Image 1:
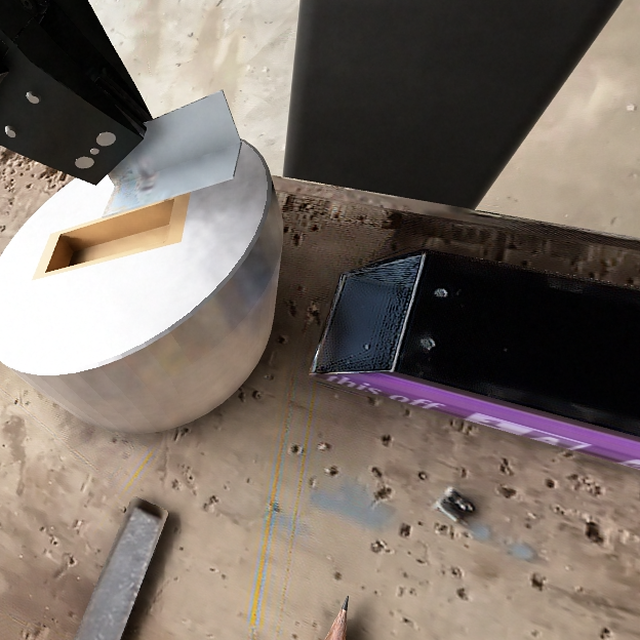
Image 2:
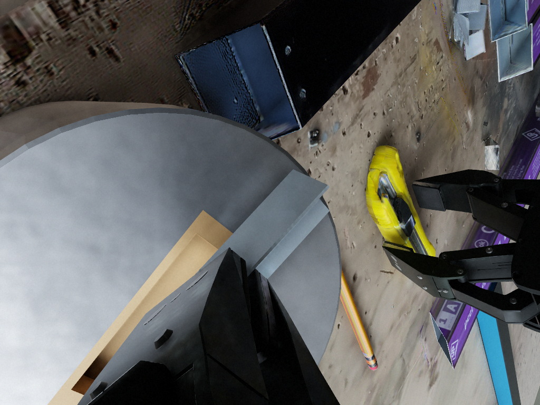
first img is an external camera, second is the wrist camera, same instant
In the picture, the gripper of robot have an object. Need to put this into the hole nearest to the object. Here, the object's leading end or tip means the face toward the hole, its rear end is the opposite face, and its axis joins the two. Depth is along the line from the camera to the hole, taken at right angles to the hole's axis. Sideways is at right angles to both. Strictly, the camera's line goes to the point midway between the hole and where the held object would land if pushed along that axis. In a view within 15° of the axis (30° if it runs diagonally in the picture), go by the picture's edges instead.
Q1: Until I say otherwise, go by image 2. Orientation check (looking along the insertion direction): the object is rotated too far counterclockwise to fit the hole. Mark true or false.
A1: False
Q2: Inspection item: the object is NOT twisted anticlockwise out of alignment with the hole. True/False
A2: True
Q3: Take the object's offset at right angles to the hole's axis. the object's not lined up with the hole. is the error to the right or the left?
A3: to the right
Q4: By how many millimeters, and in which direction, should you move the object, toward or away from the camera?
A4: 8 mm away from the camera
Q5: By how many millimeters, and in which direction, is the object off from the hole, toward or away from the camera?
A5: 8 mm toward the camera
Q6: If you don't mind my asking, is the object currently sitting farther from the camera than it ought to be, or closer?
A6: closer
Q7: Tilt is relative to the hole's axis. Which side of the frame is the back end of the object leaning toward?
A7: Left
